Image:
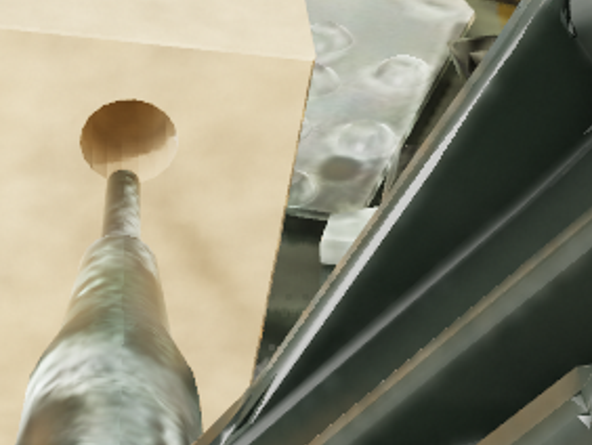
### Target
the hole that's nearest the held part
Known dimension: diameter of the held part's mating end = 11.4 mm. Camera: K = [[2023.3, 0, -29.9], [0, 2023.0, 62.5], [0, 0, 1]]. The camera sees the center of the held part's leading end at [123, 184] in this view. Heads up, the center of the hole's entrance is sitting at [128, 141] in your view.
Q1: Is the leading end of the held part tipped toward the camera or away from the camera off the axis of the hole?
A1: Away
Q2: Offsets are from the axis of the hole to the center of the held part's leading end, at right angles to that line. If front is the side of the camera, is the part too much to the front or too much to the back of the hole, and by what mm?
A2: Too much to the back, 0.8 mm.
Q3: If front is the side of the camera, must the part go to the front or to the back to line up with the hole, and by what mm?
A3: To the front, 0.8 mm.
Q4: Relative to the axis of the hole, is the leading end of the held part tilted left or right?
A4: Right
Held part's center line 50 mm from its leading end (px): [113, 389]
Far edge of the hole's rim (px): [129, 183]
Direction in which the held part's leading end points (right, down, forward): [0.09, -0.37, 0.92]
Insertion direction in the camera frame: [0.06, -0.48, 0.88]
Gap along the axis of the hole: 9.4 mm
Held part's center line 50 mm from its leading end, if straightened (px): [128, 434]
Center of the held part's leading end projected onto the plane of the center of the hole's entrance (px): [122, 147]
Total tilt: 6.8°
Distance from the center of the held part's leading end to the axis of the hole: 1.2 mm
